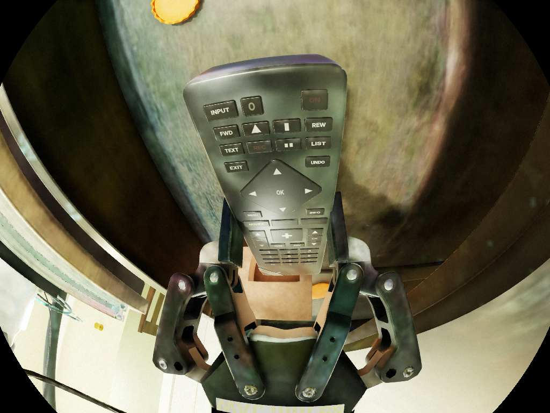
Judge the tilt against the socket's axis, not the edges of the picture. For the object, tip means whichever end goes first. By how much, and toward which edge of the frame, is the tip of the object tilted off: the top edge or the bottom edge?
13° toward the bottom edge
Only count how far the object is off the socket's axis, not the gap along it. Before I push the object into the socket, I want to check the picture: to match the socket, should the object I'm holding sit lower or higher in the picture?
lower
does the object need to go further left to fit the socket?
yes
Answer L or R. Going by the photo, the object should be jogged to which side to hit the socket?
L
